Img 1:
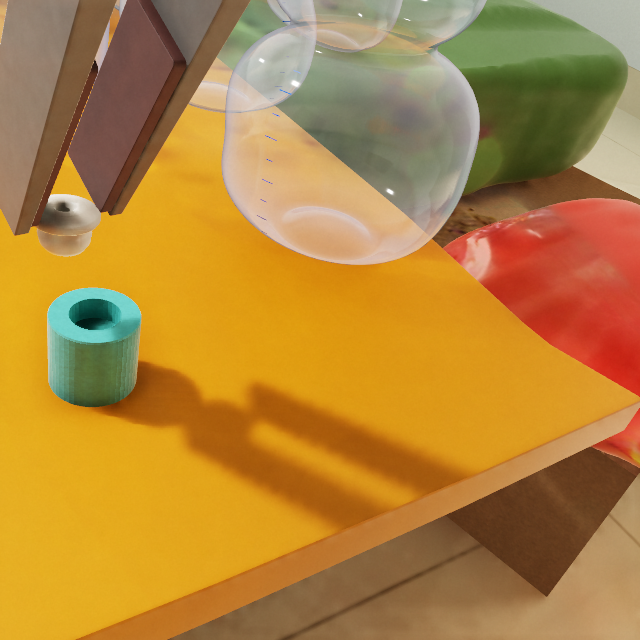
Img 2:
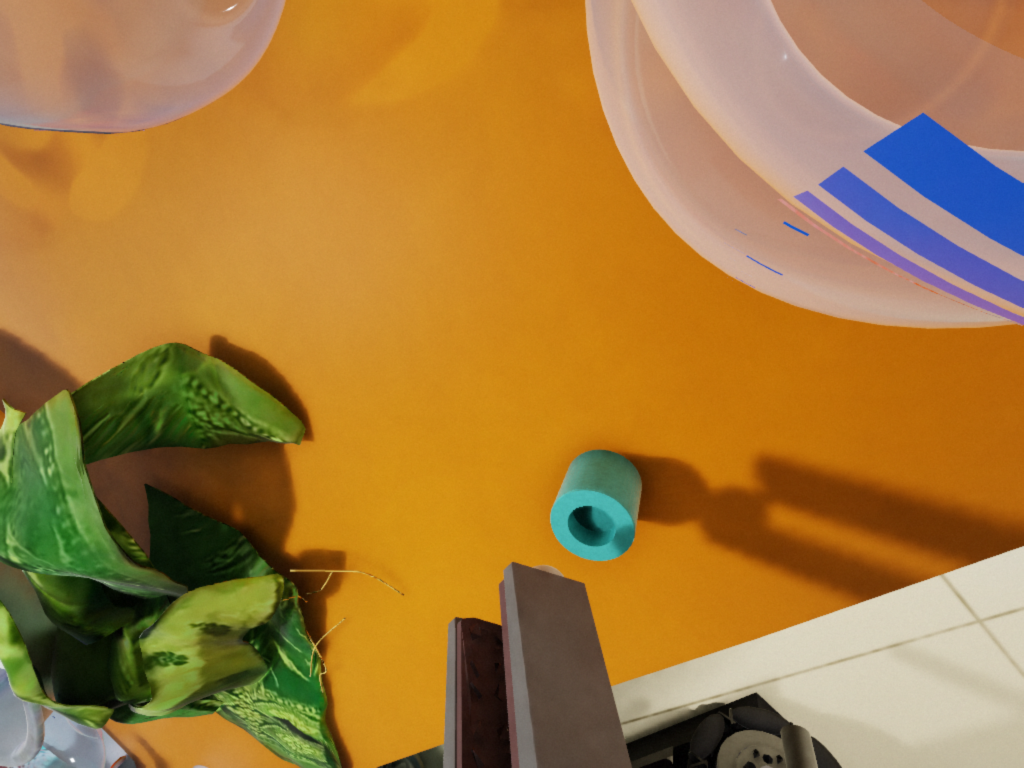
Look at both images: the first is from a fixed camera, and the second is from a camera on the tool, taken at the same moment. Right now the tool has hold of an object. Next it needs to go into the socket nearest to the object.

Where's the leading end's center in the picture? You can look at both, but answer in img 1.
(64, 245)
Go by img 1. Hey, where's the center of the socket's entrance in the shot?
(95, 313)
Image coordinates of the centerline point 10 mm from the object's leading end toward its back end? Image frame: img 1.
(64, 211)
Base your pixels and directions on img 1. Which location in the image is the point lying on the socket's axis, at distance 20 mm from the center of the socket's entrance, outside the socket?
(97, 253)
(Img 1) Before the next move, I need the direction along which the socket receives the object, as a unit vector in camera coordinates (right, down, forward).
[-0.22, 0.78, 0.59]
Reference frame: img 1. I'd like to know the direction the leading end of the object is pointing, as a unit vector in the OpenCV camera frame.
[-0.21, 0.79, 0.58]
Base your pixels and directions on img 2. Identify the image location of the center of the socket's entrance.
(591, 526)
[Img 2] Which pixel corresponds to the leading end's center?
(547, 580)
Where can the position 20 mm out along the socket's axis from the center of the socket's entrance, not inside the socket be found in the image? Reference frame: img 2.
(577, 574)
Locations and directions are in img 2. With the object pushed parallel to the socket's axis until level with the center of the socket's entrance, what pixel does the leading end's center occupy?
(565, 529)
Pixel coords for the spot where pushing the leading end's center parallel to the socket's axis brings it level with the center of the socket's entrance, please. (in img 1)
(64, 311)
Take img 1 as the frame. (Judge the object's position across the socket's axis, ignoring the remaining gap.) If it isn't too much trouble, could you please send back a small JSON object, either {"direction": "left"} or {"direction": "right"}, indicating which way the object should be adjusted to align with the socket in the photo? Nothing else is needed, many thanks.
{"direction": "right"}
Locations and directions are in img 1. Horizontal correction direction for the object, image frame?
right
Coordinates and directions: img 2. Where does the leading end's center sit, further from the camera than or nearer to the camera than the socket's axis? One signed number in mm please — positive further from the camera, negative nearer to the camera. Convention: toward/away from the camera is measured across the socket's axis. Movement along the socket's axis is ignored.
4
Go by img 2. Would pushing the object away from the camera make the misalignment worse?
Yes
